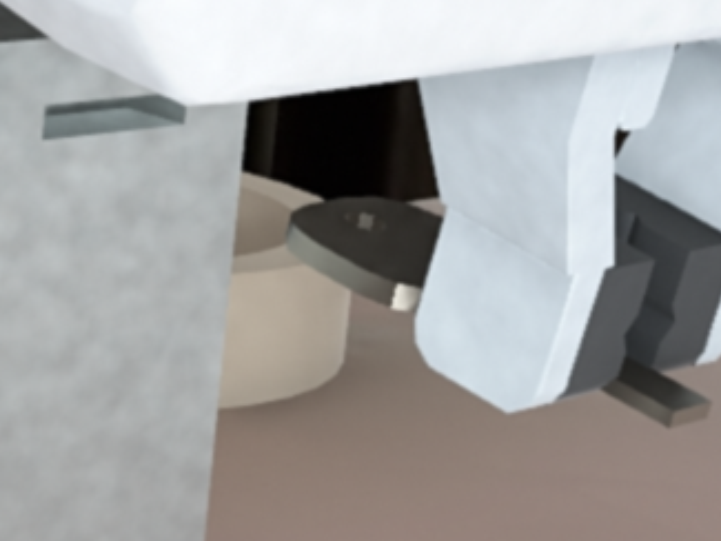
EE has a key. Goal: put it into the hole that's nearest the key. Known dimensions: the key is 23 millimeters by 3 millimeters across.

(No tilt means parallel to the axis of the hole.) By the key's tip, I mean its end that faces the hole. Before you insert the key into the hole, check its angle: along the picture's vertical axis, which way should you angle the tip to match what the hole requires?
Down

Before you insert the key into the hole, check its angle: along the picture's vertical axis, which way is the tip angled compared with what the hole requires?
Up

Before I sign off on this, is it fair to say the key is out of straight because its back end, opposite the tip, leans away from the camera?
Yes

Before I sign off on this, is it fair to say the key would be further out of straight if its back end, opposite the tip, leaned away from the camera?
Yes

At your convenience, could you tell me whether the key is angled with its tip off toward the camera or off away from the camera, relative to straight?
Toward

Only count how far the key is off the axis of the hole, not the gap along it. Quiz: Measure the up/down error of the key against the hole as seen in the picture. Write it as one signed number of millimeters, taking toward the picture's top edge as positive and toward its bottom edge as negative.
-3.9 mm

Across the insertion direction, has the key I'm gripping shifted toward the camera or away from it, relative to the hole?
It has shifted away from the camera.

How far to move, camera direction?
1.7 mm toward the camera.
